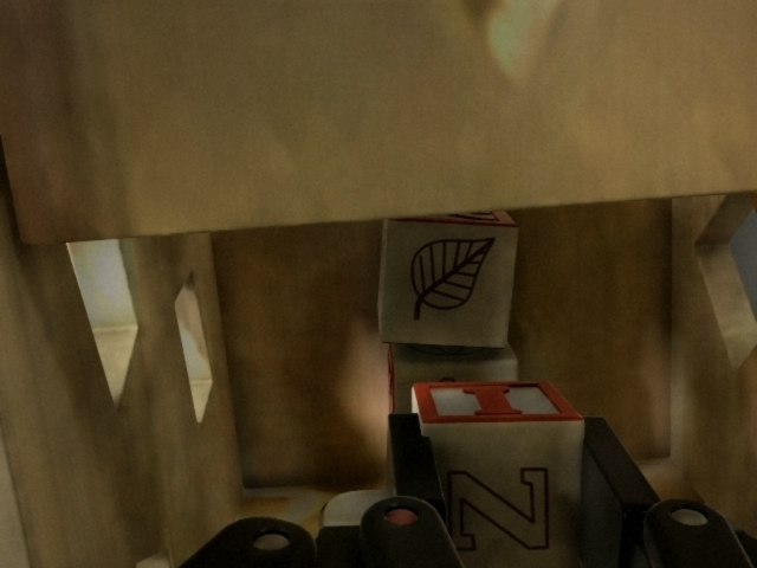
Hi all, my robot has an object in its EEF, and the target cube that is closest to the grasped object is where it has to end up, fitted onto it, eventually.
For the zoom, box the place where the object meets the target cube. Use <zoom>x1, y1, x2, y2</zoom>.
<zoom>300, 238, 630, 568</zoom>
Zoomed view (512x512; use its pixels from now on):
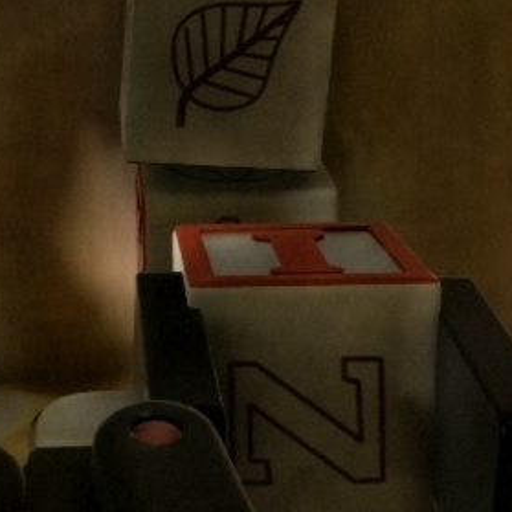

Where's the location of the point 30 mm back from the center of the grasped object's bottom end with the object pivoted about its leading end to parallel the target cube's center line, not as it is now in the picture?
(312, 441)

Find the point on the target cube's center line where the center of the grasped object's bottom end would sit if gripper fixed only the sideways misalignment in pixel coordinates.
(258, 349)

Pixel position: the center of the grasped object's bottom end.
(279, 330)

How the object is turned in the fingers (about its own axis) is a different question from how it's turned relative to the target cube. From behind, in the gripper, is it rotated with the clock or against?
against

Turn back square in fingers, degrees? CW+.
+1.5°

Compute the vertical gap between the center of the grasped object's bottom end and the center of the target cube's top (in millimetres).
23.2 mm

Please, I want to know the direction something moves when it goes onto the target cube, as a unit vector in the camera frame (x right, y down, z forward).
[-0.02, -0.25, 0.97]

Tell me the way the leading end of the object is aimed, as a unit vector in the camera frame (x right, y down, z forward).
[-0.03, -0.13, 0.99]

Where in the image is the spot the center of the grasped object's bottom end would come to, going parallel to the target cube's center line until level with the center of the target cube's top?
(260, 265)

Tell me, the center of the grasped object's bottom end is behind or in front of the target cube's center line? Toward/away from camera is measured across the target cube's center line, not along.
In front

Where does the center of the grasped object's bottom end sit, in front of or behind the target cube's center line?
In front

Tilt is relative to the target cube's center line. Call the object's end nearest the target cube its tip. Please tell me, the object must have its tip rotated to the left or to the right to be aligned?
To the right.

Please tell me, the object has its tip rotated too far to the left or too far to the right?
Too far to the left.

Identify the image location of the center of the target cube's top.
(241, 283)

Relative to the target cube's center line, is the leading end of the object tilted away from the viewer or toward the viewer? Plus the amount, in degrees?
Away, 6.8 degrees

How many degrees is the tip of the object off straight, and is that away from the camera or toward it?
6.8°, away from the camera
